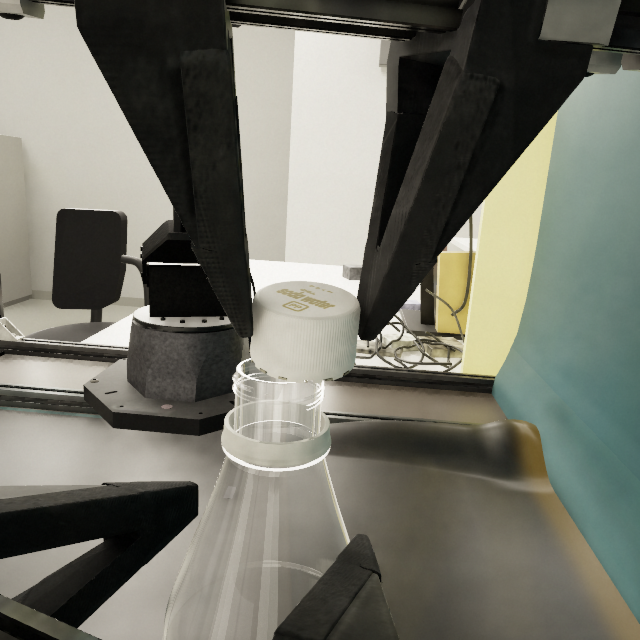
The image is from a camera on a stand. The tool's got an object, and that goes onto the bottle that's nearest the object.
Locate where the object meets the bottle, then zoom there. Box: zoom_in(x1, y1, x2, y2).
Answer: zoom_in(190, 220, 410, 440)
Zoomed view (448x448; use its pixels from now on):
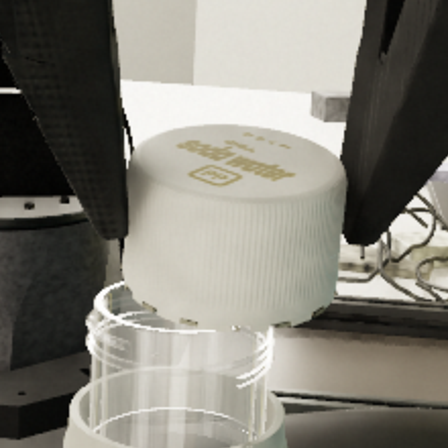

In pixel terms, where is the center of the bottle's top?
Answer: [182, 302]

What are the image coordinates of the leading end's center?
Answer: [229, 278]

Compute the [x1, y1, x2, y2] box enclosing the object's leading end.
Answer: [120, 232, 336, 334]

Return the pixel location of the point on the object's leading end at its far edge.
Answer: [230, 232]

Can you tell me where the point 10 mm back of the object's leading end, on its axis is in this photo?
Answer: [234, 214]

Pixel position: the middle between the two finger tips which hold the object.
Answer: [237, 239]

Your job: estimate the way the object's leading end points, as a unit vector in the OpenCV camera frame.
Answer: [-0.08, 0.91, 0.40]

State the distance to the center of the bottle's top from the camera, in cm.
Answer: 15.4 cm

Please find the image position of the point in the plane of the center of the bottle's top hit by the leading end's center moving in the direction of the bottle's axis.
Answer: [228, 296]

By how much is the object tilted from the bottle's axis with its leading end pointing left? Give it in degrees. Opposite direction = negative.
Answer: 1

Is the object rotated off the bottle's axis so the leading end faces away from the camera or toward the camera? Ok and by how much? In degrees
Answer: 10° away

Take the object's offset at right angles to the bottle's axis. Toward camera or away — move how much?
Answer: 3.5 mm toward the camera.

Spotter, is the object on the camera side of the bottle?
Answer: No

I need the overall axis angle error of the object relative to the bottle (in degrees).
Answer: 10
